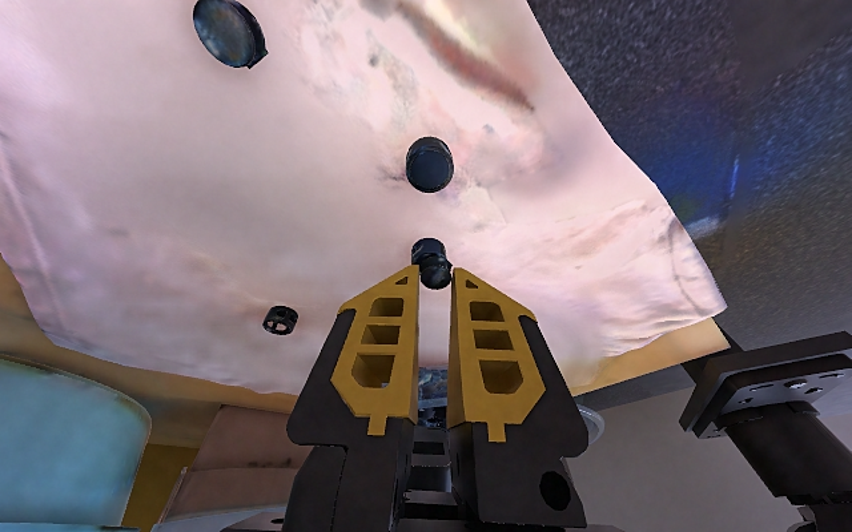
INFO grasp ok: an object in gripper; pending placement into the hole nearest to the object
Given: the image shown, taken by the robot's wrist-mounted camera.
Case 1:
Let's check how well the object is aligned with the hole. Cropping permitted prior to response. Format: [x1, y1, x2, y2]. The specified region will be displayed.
[370, 200, 510, 340]
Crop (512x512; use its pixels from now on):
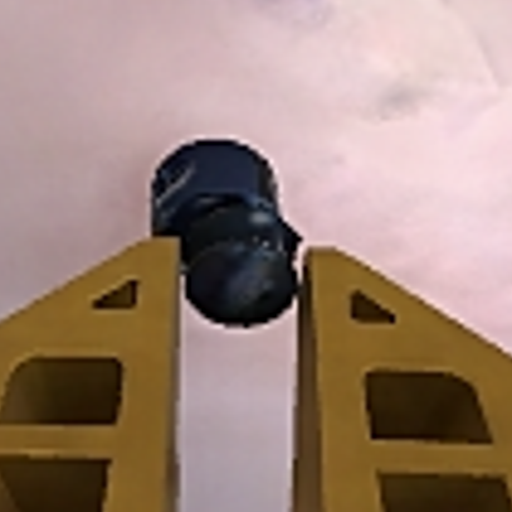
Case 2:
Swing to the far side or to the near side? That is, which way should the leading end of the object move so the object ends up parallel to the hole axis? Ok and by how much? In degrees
Near side, 3 degrees
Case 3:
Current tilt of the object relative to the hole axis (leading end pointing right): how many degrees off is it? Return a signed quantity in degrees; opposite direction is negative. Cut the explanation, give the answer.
3
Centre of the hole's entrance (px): x=216, y=238
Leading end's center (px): x=241, y=246
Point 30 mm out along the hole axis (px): x=227, y=443
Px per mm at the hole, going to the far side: 5.8
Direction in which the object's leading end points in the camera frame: [0.03, -0.66, 0.75]
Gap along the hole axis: 3.2 mm
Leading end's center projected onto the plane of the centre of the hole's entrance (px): x=240, y=228
